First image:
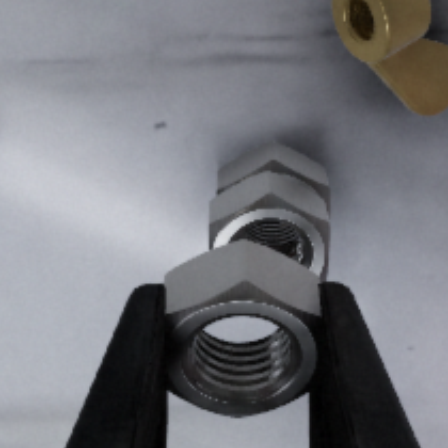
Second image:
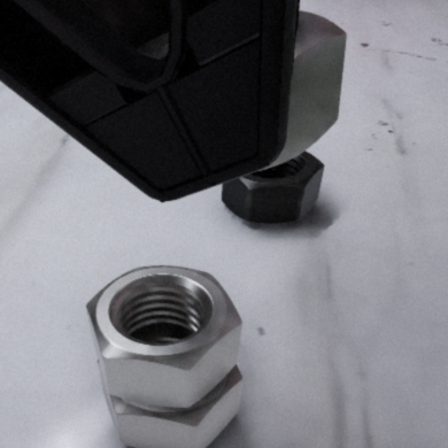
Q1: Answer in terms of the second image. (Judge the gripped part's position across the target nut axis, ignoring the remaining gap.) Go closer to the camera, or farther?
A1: Closer.

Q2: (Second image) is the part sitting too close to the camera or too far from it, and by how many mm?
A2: too far from the camera, 4.5 mm

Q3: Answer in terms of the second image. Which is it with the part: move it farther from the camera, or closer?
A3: Move it closer to the camera, 4.5 mm.

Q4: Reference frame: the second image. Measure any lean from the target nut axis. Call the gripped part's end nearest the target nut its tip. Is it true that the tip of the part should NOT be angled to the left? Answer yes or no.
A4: no

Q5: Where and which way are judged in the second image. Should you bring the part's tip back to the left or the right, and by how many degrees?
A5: The left, 6°

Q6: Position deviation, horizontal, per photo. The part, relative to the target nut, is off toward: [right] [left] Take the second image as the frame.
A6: Right
